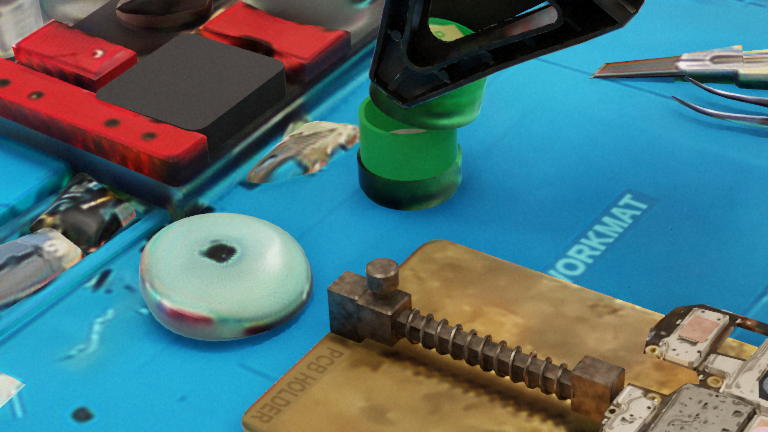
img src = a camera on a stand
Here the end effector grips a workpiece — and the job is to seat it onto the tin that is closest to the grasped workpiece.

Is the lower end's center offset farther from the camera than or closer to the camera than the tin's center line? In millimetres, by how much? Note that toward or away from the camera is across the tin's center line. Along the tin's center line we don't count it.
2.2 mm closer
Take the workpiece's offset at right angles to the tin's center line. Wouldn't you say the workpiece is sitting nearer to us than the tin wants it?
Yes
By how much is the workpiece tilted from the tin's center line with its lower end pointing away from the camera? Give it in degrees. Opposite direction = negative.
1
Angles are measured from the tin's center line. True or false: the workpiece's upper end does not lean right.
false
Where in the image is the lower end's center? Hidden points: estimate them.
x=424, y=98
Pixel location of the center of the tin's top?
x=407, y=110
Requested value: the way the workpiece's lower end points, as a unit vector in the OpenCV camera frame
[-0.16, 0.80, 0.58]
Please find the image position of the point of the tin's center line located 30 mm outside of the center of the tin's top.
x=403, y=10
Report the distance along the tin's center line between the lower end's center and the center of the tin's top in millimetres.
4.8 mm
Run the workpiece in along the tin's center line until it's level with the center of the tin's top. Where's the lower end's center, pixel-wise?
x=425, y=113
